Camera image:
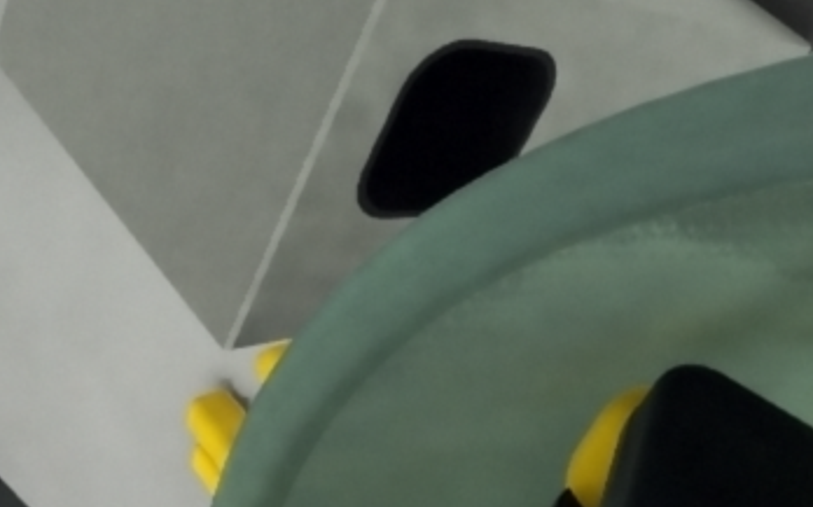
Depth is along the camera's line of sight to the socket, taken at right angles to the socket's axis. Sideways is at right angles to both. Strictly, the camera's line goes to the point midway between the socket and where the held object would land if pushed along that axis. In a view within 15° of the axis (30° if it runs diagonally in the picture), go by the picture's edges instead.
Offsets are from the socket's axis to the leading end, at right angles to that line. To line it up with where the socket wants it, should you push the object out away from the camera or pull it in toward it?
Push out
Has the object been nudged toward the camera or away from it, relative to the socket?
Toward it
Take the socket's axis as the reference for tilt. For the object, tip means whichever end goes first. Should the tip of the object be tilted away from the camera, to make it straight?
No
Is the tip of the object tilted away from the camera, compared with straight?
Yes
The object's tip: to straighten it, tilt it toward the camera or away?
Toward, by 7°.
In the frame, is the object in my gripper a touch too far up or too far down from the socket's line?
down
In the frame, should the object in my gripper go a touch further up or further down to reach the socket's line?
up
